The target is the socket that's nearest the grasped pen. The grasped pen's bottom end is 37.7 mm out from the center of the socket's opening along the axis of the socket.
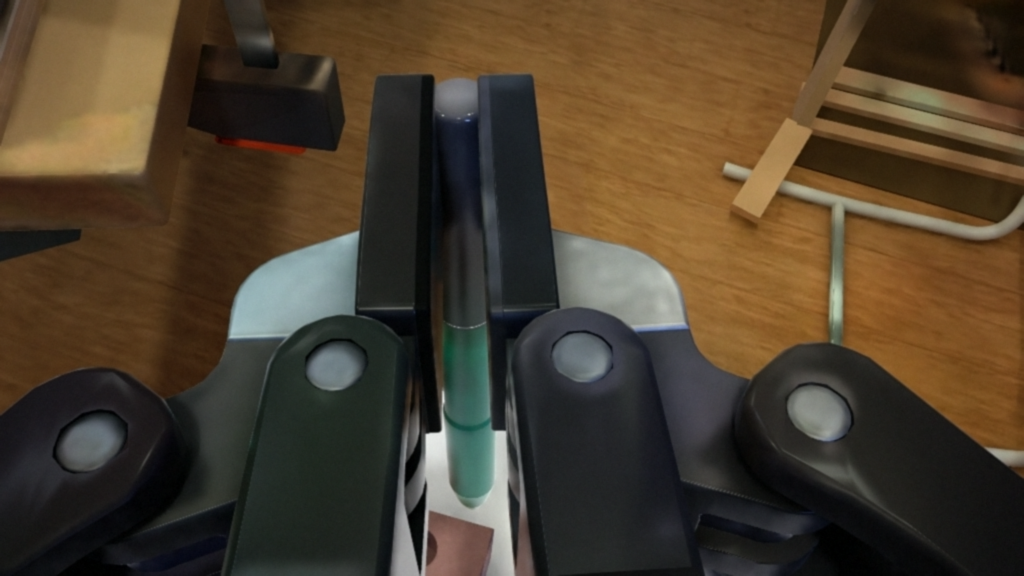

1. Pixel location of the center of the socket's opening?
[416, 548]

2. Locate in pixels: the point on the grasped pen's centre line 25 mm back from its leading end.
[471, 450]

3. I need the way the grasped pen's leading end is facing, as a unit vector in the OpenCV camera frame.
[-0.02, 0.62, 0.78]

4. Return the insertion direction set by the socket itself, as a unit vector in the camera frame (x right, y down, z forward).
[-0.05, 0.53, 0.85]

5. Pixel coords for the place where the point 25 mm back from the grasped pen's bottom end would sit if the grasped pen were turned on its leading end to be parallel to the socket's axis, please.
[474, 464]

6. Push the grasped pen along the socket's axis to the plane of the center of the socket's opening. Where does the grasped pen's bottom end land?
[470, 548]

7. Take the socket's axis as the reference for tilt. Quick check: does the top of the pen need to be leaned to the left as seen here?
No.

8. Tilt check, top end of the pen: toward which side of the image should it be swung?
Right

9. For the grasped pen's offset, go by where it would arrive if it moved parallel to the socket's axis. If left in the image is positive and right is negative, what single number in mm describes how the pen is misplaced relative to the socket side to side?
-14 mm

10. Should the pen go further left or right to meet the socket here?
left

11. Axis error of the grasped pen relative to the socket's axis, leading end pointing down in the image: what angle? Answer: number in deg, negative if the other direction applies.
7

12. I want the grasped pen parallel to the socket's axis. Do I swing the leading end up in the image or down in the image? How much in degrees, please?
7 degrees up
